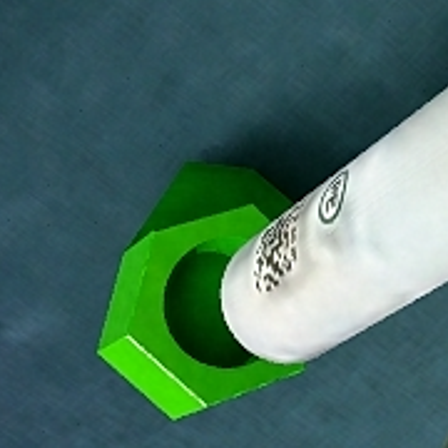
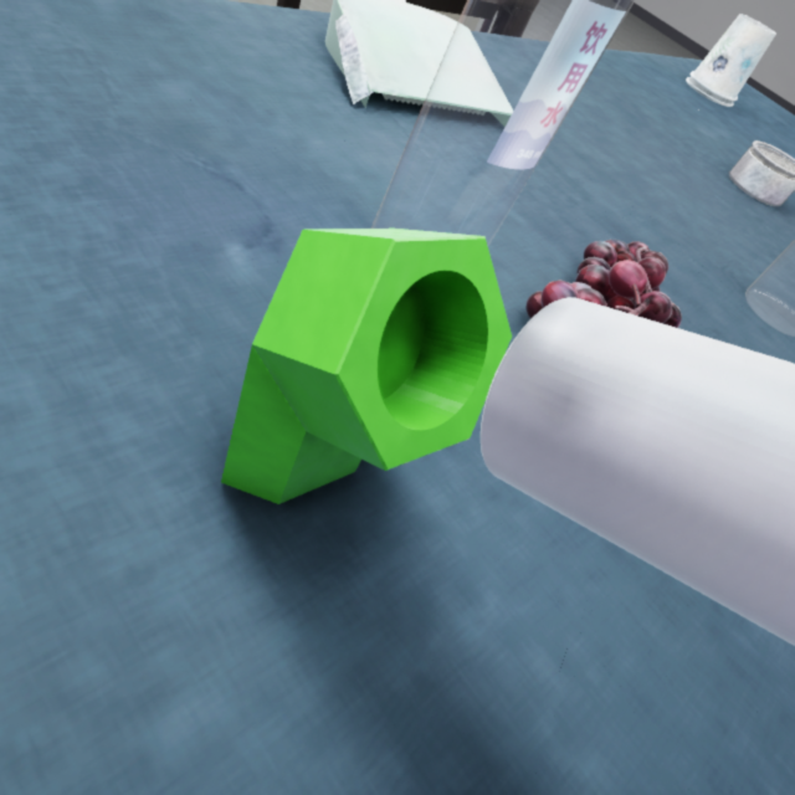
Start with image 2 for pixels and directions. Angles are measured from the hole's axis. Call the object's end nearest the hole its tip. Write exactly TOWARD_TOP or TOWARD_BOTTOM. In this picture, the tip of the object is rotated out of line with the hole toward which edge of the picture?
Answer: TOWARD_TOP
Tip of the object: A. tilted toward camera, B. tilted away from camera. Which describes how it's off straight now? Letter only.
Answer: A
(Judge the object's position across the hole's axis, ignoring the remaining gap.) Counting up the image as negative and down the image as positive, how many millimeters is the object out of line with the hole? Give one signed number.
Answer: +2.0 mm
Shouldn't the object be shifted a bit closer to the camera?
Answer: No
